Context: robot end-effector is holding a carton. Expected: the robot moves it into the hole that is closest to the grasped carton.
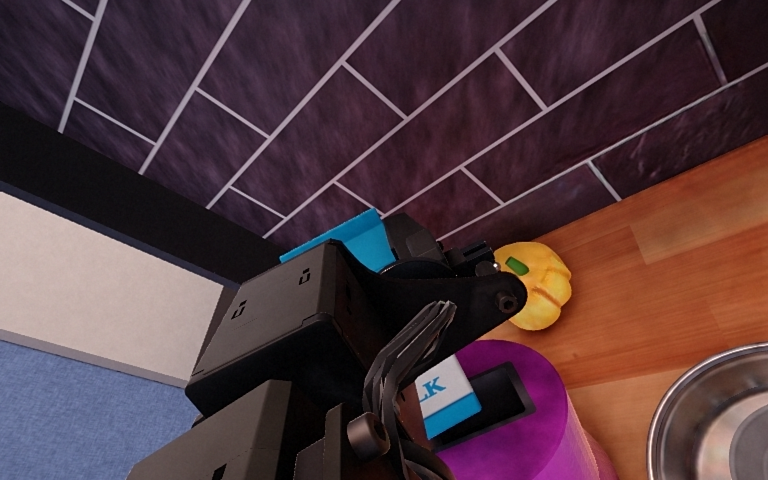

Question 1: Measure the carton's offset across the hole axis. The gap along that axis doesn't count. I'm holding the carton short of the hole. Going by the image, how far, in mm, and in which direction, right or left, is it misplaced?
17 mm, left
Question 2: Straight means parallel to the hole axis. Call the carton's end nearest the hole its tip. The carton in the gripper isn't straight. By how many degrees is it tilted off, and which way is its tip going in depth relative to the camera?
10.5°, tip toward the camera
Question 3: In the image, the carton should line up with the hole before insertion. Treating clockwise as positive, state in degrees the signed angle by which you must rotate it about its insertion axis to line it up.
+9.4°
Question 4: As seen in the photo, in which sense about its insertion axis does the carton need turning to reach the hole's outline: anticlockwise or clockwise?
clockwise
